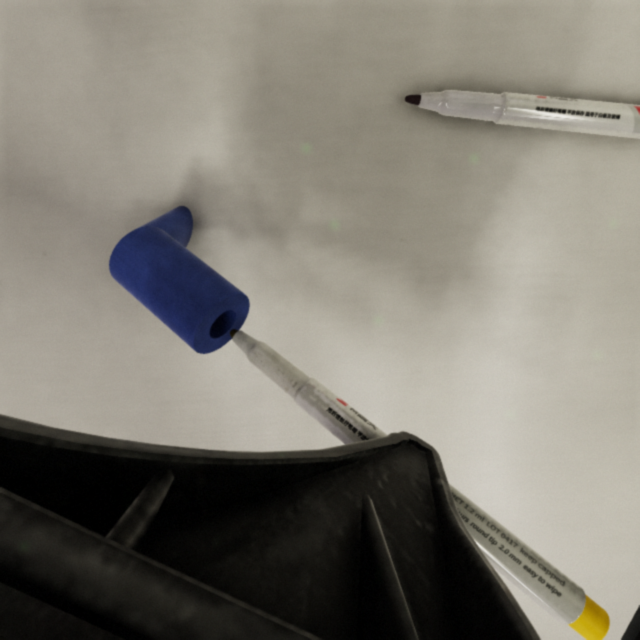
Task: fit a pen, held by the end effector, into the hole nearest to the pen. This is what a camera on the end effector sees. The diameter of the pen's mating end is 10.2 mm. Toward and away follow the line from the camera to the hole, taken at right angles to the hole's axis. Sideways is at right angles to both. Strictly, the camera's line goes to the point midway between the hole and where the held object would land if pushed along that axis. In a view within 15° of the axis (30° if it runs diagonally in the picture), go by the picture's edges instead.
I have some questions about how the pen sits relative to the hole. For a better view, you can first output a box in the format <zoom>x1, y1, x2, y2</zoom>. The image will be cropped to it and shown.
<zoom>180, 270, 300, 390</zoom>
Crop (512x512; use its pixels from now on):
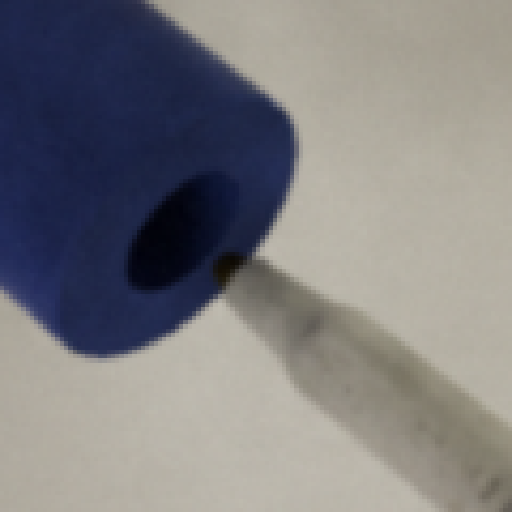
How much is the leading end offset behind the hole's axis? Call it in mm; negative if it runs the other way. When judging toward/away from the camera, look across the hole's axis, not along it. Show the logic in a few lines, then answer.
Leading end at (218, 260), hole at (184, 232)
Gap along the axis ≈ 1.0 mm
Pushed straight in, it lands at (210, 253)
Its miss has a component of 33.9 px away from the viewer
Scale that way ≈ 6.06 px/mm
Offset = 33.9 / 6.06 = 5.6 mm
=> 5.6
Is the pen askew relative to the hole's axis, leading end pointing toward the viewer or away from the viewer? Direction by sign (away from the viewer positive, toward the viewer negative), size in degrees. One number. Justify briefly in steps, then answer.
Leading end at (218, 260)
20 mm back along its center line: (411, 415)
If it were straight, that would be at (403, 414)
The difference has a component of 7.4 px away from the viewer
At about 4.21 px/mm, that's 7.4 / 4.21 = 1.8 mm
Its back end leans asin(1.8 / 20) = 5° that way, so its leading end points toward the viewer
=> -5
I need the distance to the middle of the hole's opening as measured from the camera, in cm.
13.2 cm
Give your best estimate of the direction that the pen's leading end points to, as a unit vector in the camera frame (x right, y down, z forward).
[-0.78, -0.58, 0.22]
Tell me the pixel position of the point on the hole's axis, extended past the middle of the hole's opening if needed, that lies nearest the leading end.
(192, 239)
